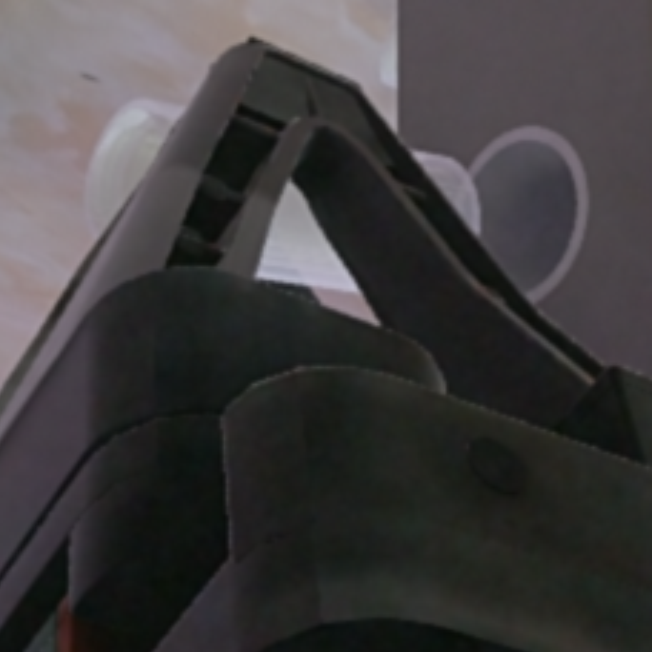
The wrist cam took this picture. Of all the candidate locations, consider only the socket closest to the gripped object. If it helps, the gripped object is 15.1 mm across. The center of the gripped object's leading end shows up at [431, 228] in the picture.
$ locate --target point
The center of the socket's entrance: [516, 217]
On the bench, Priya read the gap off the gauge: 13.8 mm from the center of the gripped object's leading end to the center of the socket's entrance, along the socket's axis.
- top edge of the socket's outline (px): [538, 140]
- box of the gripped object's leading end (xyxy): [384, 156, 480, 302]
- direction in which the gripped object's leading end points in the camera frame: [0.78, 0.13, 0.62]
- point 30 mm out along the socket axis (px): [307, 156]
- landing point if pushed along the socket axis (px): [522, 254]

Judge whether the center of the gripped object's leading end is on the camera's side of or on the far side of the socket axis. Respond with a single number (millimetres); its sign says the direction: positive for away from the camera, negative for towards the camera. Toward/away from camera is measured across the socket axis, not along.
-2

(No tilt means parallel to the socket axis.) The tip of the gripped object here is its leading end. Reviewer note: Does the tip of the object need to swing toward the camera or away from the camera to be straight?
The tip needs to swing 2° away from the camera.

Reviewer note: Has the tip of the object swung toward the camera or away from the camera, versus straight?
The tip has swung 2° toward the camera.
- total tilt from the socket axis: 5°
